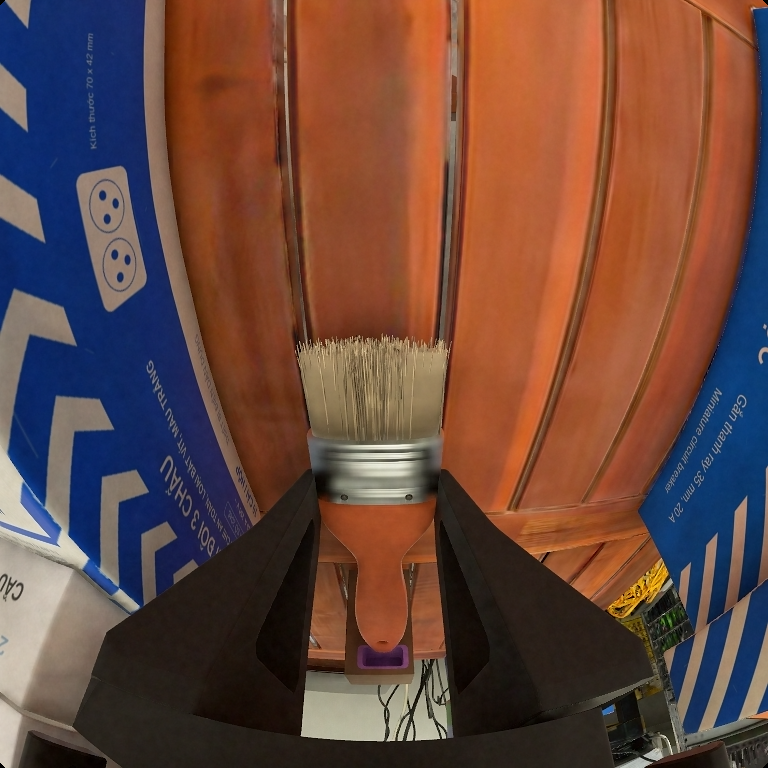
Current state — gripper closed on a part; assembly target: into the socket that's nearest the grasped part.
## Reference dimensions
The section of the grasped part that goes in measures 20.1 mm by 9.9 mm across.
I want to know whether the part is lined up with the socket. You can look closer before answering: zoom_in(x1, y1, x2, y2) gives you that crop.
zoom_in(330, 600, 440, 710)
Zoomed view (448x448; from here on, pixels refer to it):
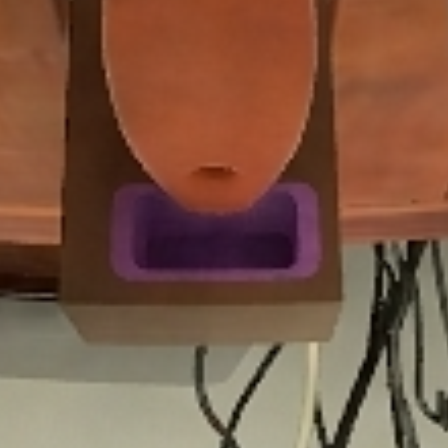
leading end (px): [216, 191]
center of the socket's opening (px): [215, 231]
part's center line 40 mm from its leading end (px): [210, 54]
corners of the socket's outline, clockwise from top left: [133, 193], [297, 191], [299, 268], [131, 270]
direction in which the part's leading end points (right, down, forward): [0.01, 0.89, 0.45]
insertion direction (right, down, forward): [0.02, 0.82, 0.58]
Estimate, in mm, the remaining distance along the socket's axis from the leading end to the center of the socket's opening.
Unclear when looking along the axis: roughly 0 to 20 mm. A side view would help.
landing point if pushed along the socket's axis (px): [217, 201]
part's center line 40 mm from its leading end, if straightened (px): [209, 103]
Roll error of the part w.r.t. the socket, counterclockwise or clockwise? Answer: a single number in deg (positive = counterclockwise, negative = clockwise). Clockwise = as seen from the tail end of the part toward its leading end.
-1
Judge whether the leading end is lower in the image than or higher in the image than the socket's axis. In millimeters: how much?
higher, 4.3 mm
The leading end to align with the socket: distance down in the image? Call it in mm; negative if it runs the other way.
4.3
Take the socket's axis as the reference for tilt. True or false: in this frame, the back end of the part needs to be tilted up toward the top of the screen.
False
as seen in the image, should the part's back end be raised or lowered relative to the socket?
it should be lowered.
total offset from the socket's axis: 4.3 mm
